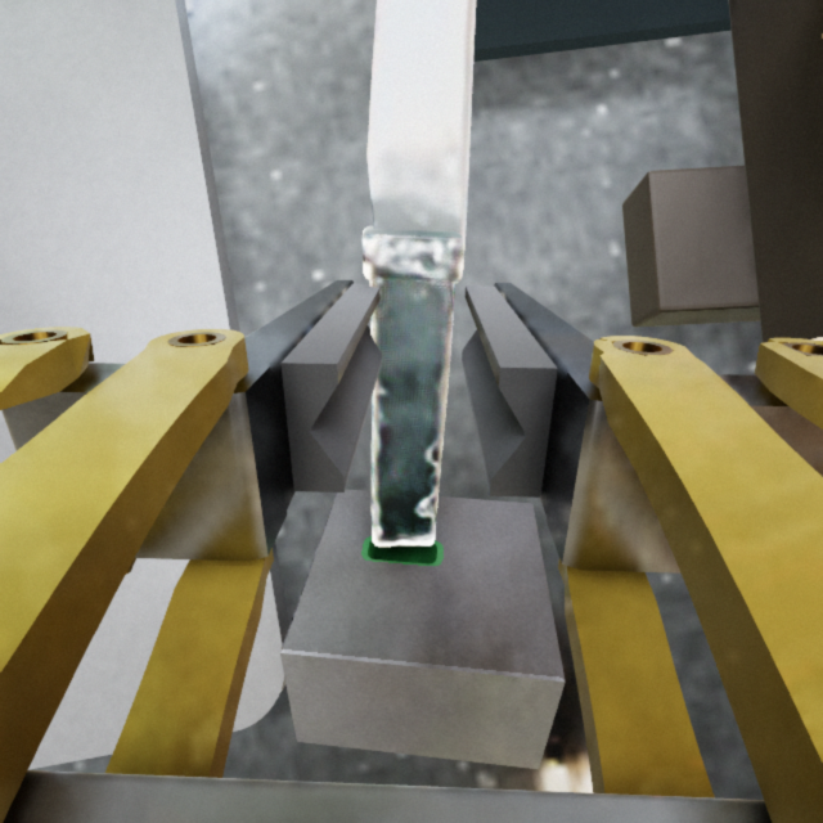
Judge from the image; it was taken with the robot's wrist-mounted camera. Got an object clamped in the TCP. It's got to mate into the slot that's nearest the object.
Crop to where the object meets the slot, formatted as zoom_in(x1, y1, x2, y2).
zoom_in(280, 330, 570, 620)
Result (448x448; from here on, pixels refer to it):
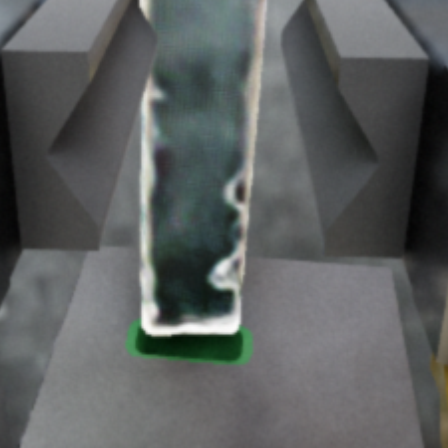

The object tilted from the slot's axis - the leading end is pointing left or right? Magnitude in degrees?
left, 1°

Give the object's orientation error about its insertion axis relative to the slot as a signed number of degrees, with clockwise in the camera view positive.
-8°

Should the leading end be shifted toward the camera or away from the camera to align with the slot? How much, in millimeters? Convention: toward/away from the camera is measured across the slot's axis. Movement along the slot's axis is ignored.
toward, 2.0 mm

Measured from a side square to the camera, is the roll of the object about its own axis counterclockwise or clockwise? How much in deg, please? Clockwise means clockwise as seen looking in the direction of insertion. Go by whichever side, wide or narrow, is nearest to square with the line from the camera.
counterclockwise, 3°

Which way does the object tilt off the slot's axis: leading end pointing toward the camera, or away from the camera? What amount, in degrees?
toward, 1°
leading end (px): (190, 326)
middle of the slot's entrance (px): (189, 340)
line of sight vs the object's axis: 46°
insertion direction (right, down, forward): [-0.02, 0.86, 0.50]
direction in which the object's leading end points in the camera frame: [-0.03, 0.87, 0.49]
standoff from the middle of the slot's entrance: 2.2 mm
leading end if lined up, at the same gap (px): (189, 333)
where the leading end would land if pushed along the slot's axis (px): (190, 333)
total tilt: 1°
